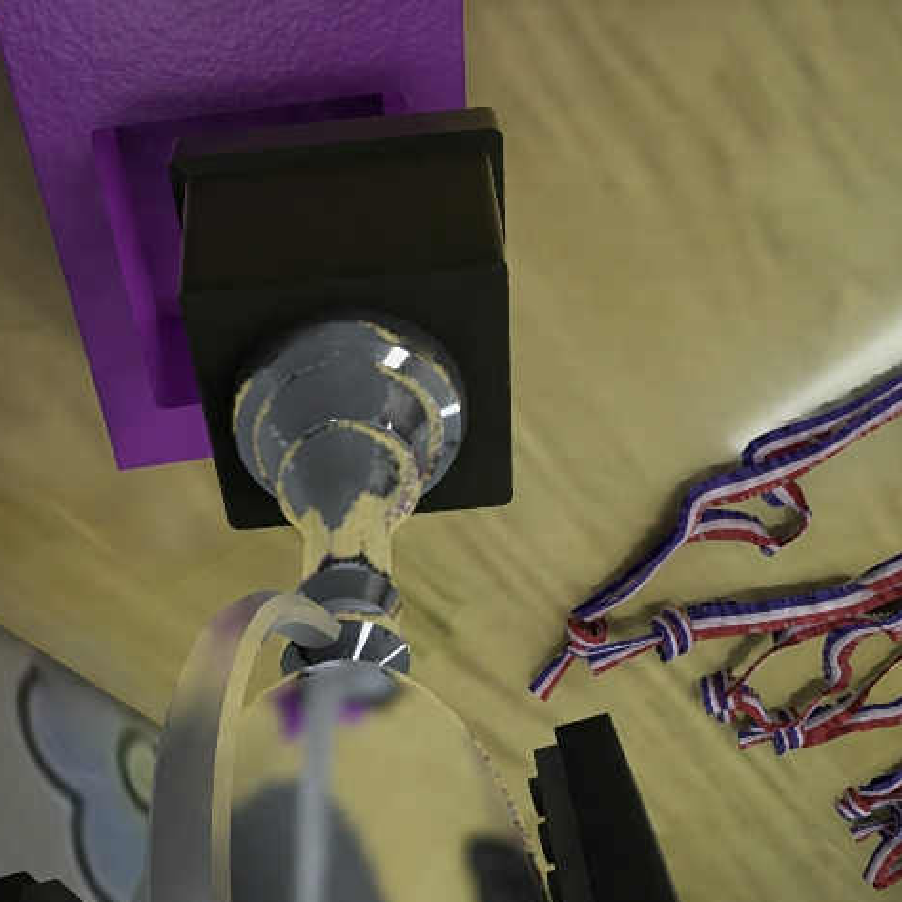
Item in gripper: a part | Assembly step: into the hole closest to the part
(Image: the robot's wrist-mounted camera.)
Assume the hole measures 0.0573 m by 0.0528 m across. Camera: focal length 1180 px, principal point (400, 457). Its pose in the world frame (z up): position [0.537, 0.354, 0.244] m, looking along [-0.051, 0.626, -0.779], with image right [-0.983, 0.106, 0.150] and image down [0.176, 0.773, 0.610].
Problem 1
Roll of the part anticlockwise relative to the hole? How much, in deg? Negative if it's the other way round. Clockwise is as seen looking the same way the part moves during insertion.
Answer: 0
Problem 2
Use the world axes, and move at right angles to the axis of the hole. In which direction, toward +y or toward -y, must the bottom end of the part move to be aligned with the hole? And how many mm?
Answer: +y, 10.0 mm
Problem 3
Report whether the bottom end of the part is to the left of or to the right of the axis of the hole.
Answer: right
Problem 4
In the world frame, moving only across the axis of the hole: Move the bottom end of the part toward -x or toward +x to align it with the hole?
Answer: +x
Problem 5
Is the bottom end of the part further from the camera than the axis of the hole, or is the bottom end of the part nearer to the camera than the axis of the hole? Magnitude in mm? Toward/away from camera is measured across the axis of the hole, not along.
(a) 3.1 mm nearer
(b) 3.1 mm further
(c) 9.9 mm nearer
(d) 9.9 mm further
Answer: c
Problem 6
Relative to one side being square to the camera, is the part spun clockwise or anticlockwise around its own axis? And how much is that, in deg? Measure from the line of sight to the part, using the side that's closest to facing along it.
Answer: anticlockwise, 3°
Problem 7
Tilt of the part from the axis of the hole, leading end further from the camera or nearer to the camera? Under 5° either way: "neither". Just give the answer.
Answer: neither
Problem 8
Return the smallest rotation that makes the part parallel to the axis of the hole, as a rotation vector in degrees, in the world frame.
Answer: [0, -5, 0]
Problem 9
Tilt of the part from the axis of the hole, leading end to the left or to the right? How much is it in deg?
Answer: right, 5°
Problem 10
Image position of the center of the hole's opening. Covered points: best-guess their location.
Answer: (271, 262)
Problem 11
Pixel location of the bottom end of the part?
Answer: (351, 276)
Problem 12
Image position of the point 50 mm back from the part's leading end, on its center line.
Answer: (361, 480)
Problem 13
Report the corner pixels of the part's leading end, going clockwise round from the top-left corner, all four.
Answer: (170, 135), (497, 105), (503, 395), (229, 420)
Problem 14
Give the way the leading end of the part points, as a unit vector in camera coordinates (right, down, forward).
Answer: [-0.06, -0.63, 0.78]
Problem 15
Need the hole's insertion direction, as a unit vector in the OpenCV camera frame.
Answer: [-0.15, -0.61, 0.78]
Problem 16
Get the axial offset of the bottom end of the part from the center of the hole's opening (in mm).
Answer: 27.5 mm
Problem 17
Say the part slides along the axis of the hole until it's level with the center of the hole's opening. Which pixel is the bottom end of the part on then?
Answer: (333, 200)
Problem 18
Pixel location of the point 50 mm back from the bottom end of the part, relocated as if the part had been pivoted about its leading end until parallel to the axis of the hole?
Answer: (398, 473)
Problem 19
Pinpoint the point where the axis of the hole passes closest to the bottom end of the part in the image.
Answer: (282, 343)
